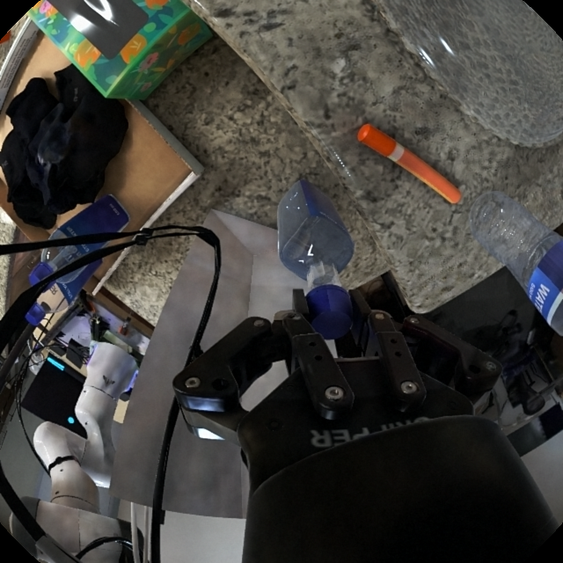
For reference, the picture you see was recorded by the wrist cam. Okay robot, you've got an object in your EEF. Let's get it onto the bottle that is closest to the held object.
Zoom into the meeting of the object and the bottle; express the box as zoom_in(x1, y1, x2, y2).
zoom_in(220, 190, 380, 350)
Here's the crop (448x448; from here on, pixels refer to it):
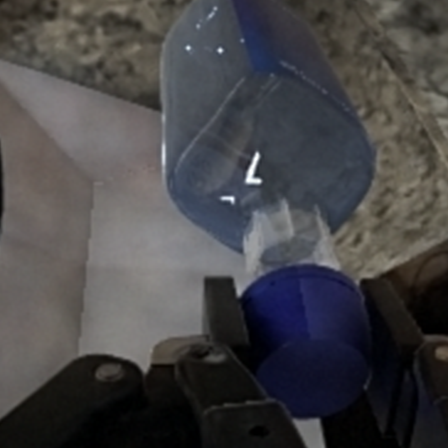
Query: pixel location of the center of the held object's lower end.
[298, 315]
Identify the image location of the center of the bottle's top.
[294, 269]
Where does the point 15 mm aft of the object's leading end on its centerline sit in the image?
[307, 360]
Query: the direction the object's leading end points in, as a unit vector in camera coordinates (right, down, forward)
[0.01, -0.60, 0.80]
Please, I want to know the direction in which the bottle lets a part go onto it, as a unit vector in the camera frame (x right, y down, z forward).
[-0.01, -0.63, 0.78]
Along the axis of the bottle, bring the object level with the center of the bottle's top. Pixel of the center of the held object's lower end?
[281, 231]
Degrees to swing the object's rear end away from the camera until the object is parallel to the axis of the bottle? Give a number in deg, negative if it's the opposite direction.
2.6
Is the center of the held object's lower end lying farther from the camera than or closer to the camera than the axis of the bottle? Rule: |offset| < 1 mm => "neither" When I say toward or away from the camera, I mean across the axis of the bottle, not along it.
Closer
